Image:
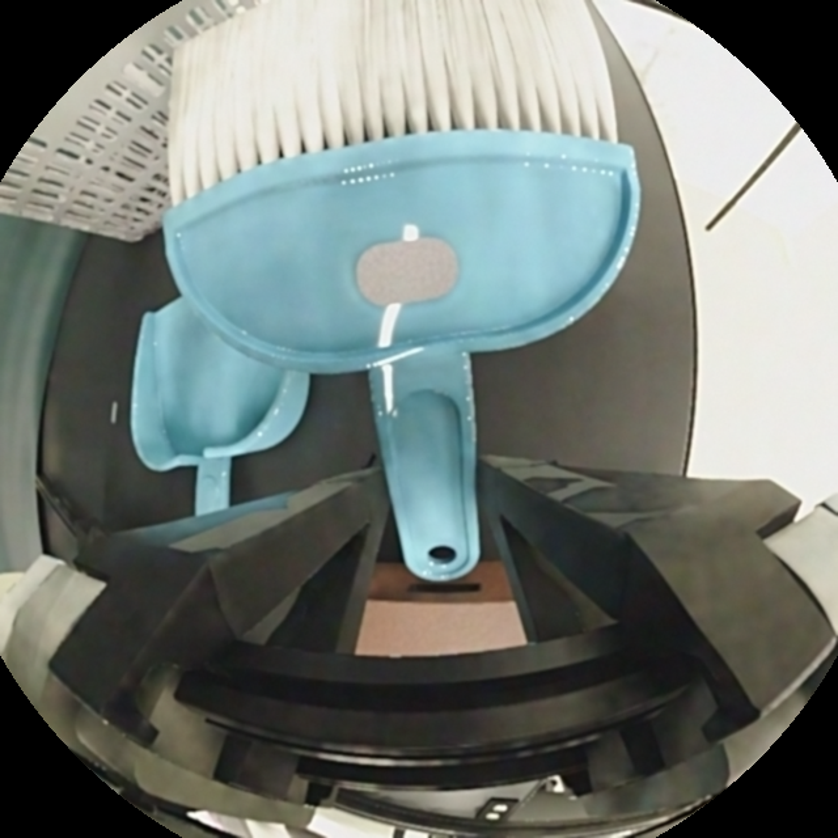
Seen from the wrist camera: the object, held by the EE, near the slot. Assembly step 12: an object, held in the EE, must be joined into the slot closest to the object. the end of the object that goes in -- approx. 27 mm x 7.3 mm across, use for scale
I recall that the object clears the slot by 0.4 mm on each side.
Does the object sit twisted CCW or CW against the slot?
It sits twisted 9° CCW.
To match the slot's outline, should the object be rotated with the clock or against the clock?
with
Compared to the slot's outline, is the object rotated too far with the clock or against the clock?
against
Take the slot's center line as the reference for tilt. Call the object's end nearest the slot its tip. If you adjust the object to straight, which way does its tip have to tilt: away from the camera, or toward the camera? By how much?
Toward the camera, 29 degrees
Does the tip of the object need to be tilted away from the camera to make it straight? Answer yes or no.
no
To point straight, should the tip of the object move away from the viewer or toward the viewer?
toward
